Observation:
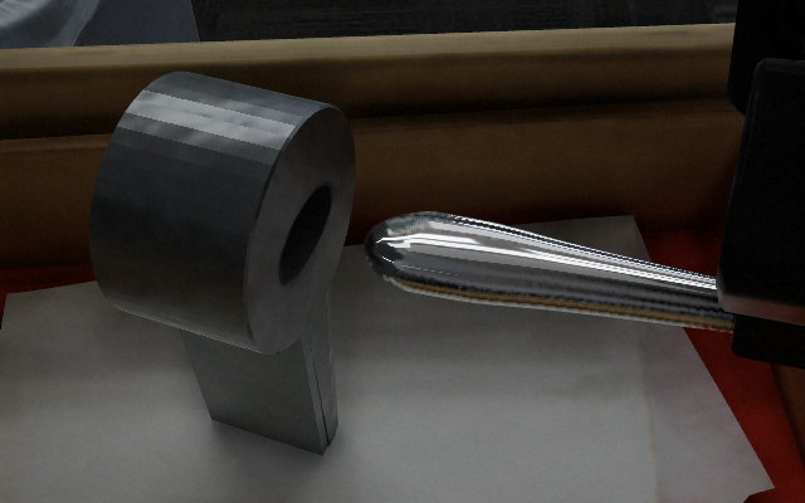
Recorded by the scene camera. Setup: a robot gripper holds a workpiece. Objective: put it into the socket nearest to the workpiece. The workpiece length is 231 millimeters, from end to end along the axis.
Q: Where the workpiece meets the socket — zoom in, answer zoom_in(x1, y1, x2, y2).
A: zoom_in(190, 0, 690, 500)
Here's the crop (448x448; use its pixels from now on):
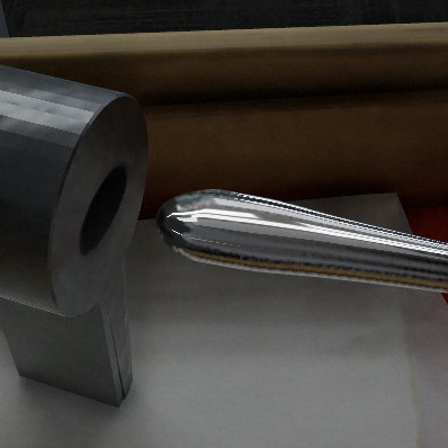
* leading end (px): [157, 215]
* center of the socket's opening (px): [104, 207]
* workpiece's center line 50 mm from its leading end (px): [360, 255]
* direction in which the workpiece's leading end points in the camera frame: [-0.93, -0.19, 0.32]
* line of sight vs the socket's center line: 70°
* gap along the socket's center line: 12.2 mm
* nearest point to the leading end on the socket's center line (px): [150, 219]
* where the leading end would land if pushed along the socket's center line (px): [112, 203]

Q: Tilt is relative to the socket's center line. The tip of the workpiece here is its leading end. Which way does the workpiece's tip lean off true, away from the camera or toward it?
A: Away

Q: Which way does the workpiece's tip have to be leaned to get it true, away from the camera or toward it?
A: Toward

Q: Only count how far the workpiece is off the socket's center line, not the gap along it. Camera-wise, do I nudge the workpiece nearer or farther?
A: nearer

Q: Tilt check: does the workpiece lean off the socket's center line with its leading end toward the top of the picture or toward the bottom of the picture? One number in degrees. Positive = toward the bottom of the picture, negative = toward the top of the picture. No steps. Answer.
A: +3

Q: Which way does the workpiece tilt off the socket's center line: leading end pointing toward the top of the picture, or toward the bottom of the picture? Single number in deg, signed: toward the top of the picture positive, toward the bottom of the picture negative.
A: -3
